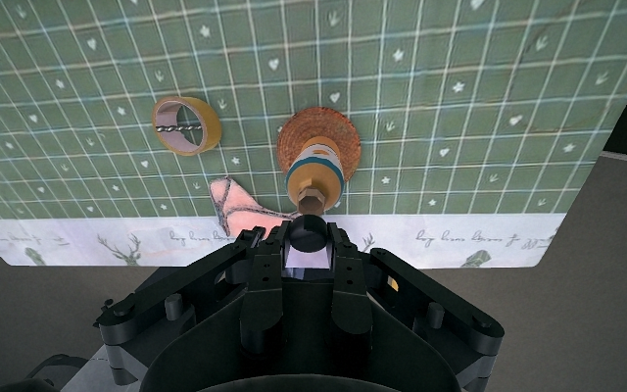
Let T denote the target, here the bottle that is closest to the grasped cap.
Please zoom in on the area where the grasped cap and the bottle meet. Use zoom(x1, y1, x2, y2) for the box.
zoom(270, 170, 370, 270)
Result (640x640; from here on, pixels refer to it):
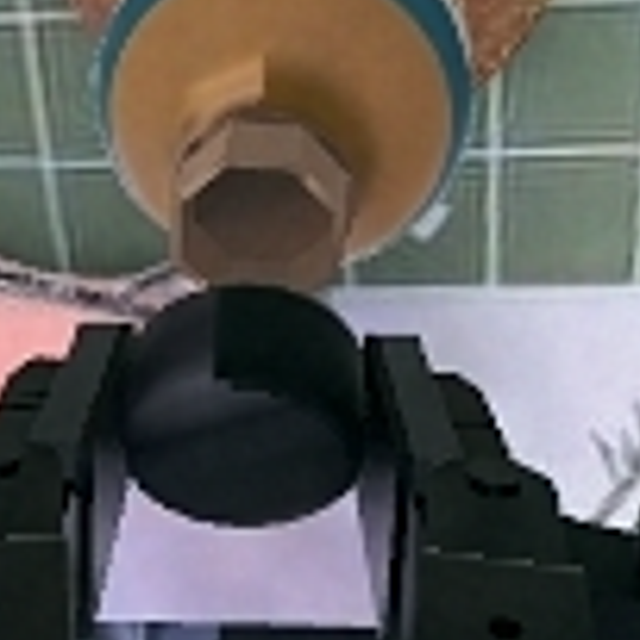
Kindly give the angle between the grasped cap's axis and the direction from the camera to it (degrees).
49 degrees
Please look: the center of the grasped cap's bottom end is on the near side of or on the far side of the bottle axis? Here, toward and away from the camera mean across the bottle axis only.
Far side
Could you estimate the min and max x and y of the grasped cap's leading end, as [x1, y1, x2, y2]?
[133, 274, 360, 423]
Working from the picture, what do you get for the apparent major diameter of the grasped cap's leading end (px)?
227 px
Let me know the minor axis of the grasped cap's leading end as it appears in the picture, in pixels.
148 px
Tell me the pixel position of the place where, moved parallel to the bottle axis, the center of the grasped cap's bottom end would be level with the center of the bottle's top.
[253, 319]
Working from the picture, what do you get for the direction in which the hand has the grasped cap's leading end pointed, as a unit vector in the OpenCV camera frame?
[0.00, -0.65, 0.76]
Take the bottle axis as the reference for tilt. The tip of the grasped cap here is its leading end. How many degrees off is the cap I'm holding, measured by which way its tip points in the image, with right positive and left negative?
-7°
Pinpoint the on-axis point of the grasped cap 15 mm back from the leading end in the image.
[244, 448]
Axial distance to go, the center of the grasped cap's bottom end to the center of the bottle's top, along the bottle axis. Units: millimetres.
8 mm
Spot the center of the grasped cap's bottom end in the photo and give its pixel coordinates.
[247, 353]
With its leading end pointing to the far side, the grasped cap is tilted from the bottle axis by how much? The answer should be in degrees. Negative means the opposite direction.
-15
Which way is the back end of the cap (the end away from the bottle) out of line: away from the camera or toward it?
Away from the camera
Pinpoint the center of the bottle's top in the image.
[255, 237]
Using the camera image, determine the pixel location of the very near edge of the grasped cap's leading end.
[265, 275]
